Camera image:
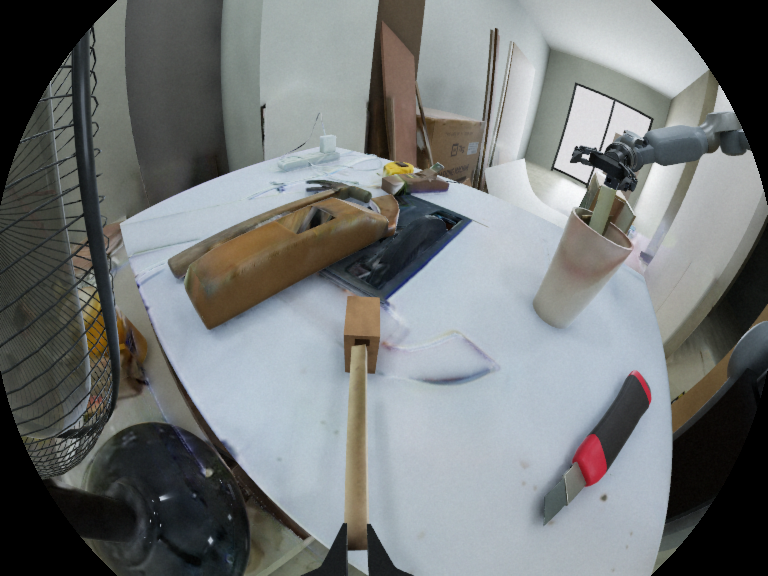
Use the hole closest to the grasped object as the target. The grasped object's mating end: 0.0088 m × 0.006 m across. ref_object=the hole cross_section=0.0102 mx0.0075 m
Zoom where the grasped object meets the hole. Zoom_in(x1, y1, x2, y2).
zoom_in(280, 300, 390, 410)
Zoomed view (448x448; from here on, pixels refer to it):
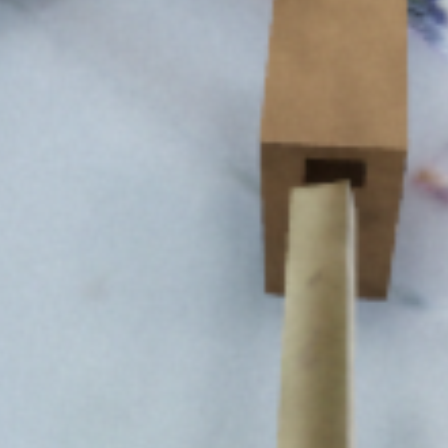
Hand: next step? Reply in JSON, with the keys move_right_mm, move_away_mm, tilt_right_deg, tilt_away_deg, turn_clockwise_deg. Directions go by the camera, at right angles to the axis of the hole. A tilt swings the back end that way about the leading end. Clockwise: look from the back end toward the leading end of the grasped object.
{"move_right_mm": 1.6, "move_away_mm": 9.6, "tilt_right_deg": -1, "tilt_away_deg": 11, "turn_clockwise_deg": 15}
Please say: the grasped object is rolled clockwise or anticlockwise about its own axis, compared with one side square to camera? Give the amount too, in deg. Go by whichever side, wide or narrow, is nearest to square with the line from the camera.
Unclear from this view: somewhere between 13.0° clockwise and 18.0° anticlockwise. A closer look or another angle would help.
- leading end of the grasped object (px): (323, 198)
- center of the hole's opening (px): (334, 173)
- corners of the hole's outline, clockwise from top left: (303, 158), (367, 161), (365, 188), (303, 185)
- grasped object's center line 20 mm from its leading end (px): (320, 300)
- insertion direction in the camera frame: [-0.02, -0.68, 0.74]
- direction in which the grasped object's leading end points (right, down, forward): [-0.05, -0.52, 0.85]
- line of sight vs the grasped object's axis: 44.3°
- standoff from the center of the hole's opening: 12 mm
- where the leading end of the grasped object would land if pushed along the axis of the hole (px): (326, 136)
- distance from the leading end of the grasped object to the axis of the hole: 10 mm
